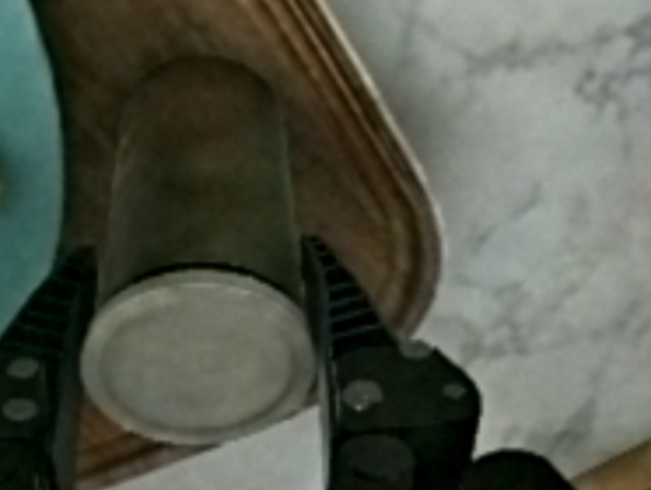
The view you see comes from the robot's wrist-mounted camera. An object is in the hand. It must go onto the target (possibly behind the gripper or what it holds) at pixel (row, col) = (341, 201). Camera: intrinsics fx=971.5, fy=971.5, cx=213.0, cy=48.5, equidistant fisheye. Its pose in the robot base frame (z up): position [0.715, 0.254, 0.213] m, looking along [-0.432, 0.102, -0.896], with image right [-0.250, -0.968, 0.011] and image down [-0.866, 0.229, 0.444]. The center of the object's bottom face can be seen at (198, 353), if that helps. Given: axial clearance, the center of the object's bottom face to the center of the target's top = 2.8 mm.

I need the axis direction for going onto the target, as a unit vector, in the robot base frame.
[0.00, 0.00, -1.00]
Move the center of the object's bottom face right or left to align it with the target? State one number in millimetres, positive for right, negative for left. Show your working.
Leading end at (198, 353), target at (201, 341)
Gap along the axis ≈ 2.8 mm
Pushed straight on, it lands at (198, 343)
Its miss has a component of 2.7 px left
Scale that way ≈ 5.44 px/mm
Offset = 2.7 / 5.44 = 0.5 mm
Final answer: 0.5
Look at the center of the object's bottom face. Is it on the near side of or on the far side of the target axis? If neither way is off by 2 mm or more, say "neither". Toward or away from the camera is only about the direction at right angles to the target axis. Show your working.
Leading end at (198, 353), target at (201, 341)
Gap along the axis ≈ 2.8 mm
Pushed straight on, it lands at (198, 343)
Its miss has a component of 2.0 px to the far side
Scale that way ≈ 3.88 px/mm
Offset = 2.0 / 3.88 = 0.5 mm
Final answer: neither
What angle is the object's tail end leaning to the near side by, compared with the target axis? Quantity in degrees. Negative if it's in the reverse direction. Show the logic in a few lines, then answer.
If it were straight, the object would be seen about 44° from end-on
It's seen about 46° from end-on
Its tail end leans 46 - 44 = 2° to the far side, so its leading end points to the near side
Final answer: -2
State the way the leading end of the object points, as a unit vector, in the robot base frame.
[0.03, -0.01, -1.00]
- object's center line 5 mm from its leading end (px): (198, 373)
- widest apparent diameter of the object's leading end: 230 px
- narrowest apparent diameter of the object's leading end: 158 px
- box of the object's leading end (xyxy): [83, 267, 313, 426]
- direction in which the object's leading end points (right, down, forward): [-0.01, -0.47, 0.88]
